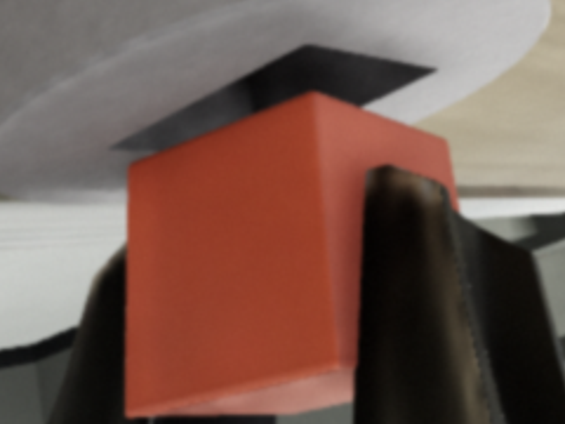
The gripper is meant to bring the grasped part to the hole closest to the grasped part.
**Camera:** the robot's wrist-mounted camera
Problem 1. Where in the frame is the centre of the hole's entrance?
x=281, y=107
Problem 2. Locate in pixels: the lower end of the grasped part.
x=293, y=149
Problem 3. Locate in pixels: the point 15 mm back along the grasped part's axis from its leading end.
x=303, y=273
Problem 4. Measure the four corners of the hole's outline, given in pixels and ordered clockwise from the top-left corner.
x=103, y=149, x=306, y=43, x=440, y=69, x=263, y=154
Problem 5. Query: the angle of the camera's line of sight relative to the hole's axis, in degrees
74
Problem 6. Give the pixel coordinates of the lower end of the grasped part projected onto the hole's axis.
x=291, y=146
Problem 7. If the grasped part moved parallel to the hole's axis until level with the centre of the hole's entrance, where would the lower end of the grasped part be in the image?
x=283, y=110
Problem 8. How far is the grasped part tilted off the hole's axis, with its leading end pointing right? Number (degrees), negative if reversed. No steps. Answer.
9
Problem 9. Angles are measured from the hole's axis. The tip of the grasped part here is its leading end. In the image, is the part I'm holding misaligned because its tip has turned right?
Yes
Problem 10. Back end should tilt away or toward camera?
away
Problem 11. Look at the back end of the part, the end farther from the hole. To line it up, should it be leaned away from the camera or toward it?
Away
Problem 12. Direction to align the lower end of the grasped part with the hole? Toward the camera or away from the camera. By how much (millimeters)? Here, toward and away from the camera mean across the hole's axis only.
2 mm toward
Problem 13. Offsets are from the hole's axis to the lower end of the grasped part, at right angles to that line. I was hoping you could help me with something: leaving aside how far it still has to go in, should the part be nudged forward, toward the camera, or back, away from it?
forward
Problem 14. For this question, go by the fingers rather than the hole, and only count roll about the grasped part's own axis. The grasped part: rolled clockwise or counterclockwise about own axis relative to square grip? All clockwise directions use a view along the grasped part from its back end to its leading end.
Counterclockwise
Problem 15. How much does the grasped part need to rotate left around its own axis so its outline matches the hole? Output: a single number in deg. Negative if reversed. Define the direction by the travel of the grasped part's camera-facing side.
-1
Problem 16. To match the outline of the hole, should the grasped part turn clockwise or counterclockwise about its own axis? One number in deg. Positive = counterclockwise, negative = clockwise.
-1
